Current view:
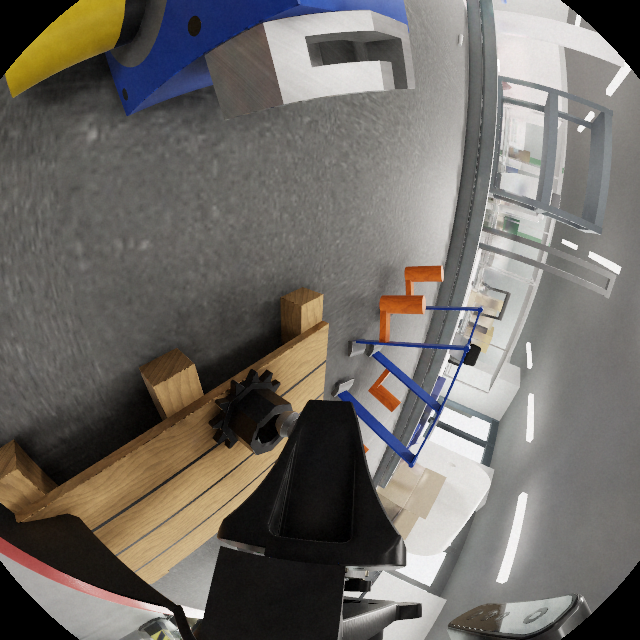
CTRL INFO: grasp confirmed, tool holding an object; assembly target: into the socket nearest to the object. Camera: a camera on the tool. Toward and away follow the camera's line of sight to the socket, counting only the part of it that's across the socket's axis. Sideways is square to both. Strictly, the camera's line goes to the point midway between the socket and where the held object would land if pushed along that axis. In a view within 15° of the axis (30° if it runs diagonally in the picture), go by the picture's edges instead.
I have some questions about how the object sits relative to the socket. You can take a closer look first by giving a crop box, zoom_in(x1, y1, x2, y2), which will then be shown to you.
zoom_in(200, 340, 320, 460)
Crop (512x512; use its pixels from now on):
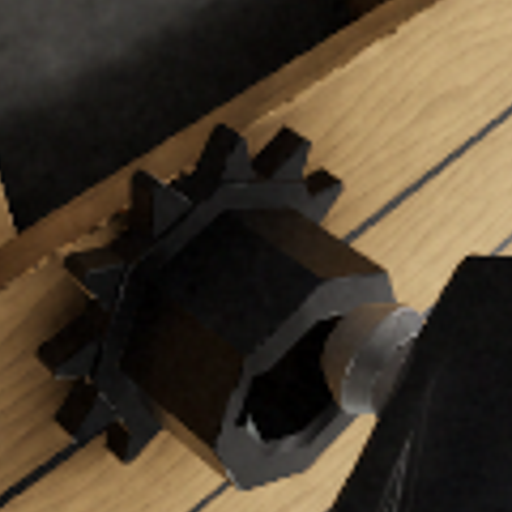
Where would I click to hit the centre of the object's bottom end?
(349, 339)
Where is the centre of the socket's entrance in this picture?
(306, 386)
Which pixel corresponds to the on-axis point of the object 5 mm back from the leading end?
(378, 358)
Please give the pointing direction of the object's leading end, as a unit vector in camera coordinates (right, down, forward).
[-0.81, -0.32, 0.50]
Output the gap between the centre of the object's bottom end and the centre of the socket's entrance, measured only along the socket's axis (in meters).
0.0063
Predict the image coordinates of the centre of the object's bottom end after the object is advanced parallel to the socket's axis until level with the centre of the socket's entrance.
(314, 315)
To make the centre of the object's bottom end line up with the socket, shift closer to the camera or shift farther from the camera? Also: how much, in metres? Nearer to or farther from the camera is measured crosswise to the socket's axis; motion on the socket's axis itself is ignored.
0.0102 m farther
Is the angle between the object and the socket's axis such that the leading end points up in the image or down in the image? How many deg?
1° down
